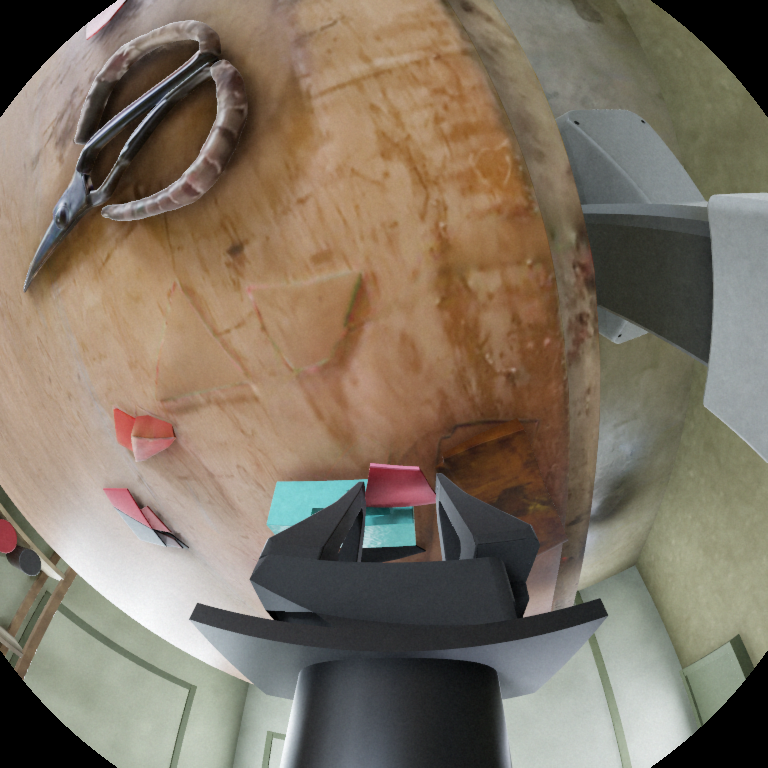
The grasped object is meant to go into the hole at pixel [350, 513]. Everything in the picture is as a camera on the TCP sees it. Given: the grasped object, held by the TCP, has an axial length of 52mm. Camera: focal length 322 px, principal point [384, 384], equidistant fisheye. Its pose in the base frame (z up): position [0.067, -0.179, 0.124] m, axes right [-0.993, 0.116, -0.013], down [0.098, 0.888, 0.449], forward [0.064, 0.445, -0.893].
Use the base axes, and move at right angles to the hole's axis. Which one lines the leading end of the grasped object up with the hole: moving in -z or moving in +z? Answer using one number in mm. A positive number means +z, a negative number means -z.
+0.9
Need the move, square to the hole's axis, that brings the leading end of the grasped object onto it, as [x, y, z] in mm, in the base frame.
[28.8, 0.2, 0.9]
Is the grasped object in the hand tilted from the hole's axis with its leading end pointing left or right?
right
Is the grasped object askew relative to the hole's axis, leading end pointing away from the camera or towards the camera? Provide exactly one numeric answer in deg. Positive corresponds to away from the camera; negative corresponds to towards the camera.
+11
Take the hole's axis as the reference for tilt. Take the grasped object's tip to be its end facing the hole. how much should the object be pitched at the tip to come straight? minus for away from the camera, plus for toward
+11°
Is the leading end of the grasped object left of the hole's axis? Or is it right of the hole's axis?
right
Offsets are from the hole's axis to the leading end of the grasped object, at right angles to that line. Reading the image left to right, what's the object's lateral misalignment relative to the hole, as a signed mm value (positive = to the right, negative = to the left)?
+28.2 mm
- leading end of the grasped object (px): [401, 505]
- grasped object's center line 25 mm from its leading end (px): [397, 489]
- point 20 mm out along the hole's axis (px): [343, 495]
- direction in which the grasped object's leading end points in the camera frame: [0.13, 0.64, 0.76]
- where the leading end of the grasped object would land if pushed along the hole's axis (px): [402, 509]
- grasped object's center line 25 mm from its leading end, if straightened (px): [397, 480]
